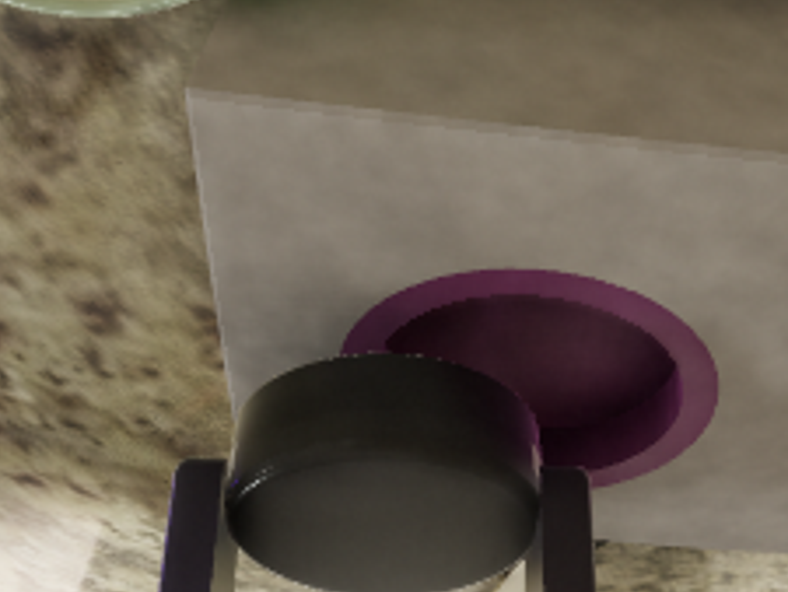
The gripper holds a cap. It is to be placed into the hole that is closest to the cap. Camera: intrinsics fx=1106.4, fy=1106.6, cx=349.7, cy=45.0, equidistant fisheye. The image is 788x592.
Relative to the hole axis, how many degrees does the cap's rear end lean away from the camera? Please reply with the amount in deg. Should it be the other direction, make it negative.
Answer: -1

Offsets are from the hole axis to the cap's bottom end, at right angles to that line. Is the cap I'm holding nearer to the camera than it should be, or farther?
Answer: It's farther than it should be.
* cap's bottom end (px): (386, 442)
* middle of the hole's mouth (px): (526, 395)
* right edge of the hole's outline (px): (678, 412)
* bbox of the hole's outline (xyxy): [372, 295, 683, 476]
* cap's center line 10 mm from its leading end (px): (384, 506)
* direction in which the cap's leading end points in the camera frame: [0.04, -0.59, 0.81]
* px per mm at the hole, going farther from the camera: 4.4
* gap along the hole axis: 8.1 mm
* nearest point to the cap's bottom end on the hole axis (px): (521, 445)
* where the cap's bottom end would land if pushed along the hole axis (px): (396, 393)
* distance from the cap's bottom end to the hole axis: 17.8 mm
